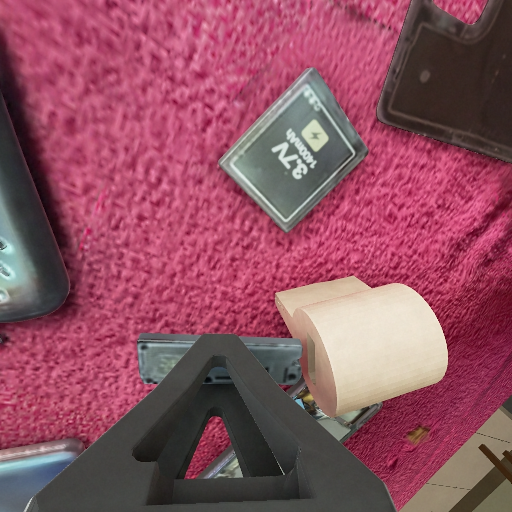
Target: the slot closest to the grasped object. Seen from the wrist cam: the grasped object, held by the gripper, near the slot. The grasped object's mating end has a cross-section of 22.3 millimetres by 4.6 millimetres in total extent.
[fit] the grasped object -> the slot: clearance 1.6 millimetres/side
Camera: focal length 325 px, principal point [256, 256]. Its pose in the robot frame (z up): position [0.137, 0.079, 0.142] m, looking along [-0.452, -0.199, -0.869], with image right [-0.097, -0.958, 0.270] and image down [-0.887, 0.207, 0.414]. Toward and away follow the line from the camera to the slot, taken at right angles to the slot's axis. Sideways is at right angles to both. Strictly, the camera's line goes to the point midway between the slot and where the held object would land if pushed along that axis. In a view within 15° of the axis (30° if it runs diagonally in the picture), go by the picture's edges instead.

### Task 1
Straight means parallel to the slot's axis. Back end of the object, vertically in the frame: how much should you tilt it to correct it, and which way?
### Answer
16°, down
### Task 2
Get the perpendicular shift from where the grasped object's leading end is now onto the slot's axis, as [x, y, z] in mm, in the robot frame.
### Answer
[-0.4, 0.0, -0.1]
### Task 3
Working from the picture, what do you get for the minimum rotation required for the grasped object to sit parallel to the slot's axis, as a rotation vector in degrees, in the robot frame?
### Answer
[12, 0, 11]
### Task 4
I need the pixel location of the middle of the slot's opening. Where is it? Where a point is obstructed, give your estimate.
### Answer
[311, 360]
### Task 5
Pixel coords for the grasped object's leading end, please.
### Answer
[302, 362]
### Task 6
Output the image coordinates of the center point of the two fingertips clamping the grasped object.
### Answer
[218, 358]
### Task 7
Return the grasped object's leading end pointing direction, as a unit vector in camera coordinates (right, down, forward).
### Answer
[0.99, 0.05, 0.10]
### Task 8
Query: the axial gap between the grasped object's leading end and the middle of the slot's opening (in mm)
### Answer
4.2
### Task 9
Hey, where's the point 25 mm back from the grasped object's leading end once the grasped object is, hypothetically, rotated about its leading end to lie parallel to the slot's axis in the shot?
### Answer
[244, 379]
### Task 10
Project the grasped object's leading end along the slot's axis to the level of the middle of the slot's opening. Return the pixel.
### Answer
[311, 359]
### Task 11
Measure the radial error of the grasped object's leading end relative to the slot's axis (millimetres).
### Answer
0.5
